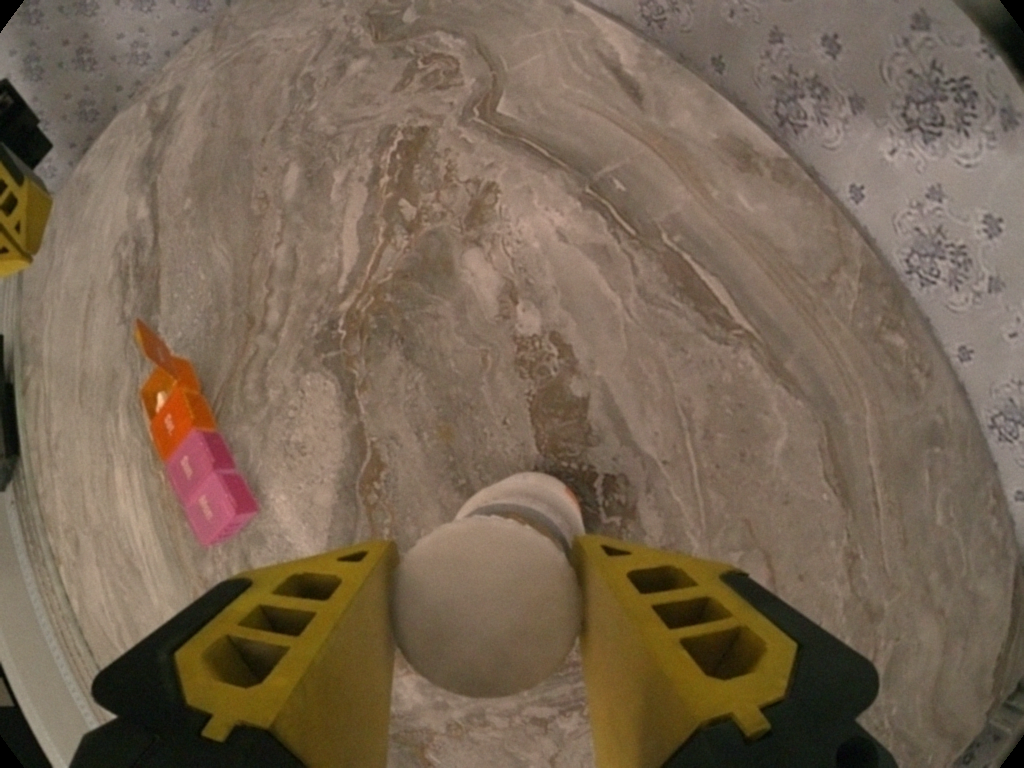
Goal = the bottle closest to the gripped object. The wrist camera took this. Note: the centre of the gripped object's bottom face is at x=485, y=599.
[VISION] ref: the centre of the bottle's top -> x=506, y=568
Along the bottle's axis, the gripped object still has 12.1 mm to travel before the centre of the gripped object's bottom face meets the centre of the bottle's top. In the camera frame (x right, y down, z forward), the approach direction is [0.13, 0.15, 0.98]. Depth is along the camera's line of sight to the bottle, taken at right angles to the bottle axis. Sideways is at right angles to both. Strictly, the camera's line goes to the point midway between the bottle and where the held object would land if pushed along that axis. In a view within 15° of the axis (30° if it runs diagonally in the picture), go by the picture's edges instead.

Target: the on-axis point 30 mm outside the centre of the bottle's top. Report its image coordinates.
x=485, y=608
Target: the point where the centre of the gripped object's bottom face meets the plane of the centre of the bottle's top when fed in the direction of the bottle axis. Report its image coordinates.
x=494, y=584
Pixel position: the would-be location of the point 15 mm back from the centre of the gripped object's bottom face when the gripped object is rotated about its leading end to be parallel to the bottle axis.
x=471, y=622
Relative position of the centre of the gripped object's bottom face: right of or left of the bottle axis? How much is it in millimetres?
left, 0.9 mm
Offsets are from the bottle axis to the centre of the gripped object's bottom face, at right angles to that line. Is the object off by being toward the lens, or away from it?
Away from the lens, 5.8 mm.
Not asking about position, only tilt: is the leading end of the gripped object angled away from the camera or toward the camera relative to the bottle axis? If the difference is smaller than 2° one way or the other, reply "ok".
away
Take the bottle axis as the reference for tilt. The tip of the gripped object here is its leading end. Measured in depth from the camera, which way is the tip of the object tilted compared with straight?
Away from the camera
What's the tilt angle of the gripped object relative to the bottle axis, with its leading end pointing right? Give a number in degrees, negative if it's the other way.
-5
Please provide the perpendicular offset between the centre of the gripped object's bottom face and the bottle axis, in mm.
5.9 mm
